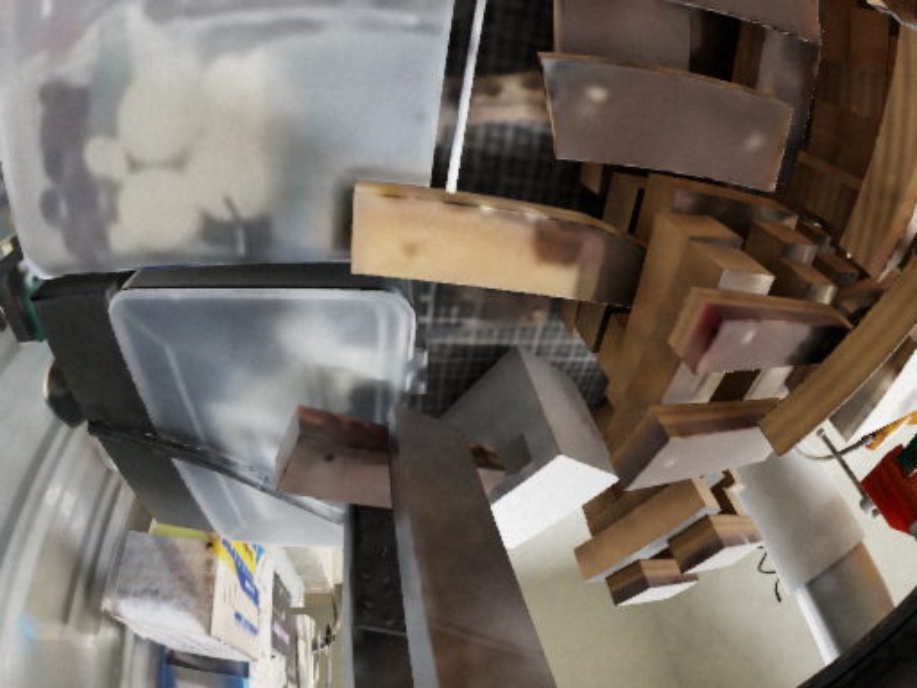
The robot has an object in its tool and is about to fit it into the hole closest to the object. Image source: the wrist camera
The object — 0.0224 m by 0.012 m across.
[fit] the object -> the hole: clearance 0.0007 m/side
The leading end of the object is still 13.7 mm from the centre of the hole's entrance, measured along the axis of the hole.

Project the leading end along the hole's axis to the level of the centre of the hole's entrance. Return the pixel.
(509, 489)
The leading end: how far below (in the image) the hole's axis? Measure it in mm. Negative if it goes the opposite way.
+8.6
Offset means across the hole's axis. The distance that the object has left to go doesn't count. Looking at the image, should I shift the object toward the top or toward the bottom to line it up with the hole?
Shift it toward the top of the image.
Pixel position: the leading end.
(481, 481)
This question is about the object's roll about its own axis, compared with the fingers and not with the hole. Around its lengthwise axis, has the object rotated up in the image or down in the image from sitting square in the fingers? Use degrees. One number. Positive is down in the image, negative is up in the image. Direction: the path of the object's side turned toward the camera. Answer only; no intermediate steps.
-2
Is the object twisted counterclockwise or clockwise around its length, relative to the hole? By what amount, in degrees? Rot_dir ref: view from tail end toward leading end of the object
counterclockwise, 11 degrees
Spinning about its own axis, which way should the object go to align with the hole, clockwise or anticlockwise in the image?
It should go clockwise.
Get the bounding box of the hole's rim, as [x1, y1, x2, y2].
[481, 432, 532, 494]
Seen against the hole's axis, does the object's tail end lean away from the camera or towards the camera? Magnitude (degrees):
towards, 1 degree
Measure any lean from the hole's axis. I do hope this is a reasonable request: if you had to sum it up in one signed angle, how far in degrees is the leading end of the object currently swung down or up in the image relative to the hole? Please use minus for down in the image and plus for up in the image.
+8°
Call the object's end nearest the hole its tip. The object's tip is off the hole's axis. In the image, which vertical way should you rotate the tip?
Down
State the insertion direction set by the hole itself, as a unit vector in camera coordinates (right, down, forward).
[0.77, 0.42, 0.49]
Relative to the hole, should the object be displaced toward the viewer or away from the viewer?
Away from the viewer
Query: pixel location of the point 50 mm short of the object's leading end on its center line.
(343, 460)
